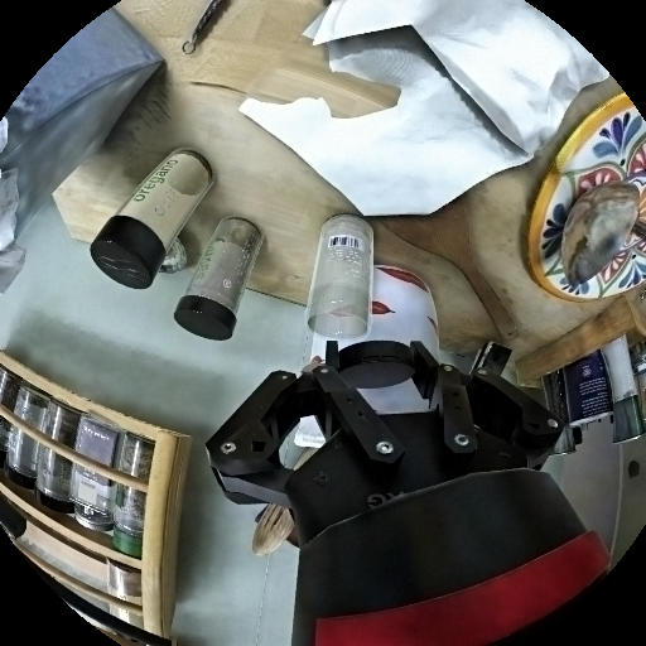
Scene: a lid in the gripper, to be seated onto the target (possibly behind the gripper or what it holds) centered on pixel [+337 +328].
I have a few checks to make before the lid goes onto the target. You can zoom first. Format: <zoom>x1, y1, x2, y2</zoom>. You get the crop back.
<zoom>250, 190, 520, 460</zoom>
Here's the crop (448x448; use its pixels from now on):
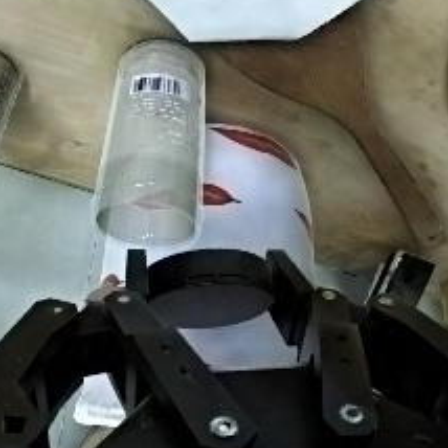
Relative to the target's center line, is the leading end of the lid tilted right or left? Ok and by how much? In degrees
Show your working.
Leading end at (205, 278)
10 mm back along its center line: (207, 302)
If it were straight, that would be at (204, 302)
The difference has a component of 3.0 px right
At about 2.62 px/mm, that's 3.0 / 2.62 = 1.1 mm
Its rear end leans asin(1.1 / 10) = 6° that way, so its leading end points left
Answer: 6° left
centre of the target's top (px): (145, 229)
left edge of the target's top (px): (89, 225)
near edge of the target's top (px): (143, 200)
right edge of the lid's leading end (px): (269, 275)
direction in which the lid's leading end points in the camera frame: [0.01, -0.85, 0.52]
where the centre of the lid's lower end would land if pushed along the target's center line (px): (207, 233)
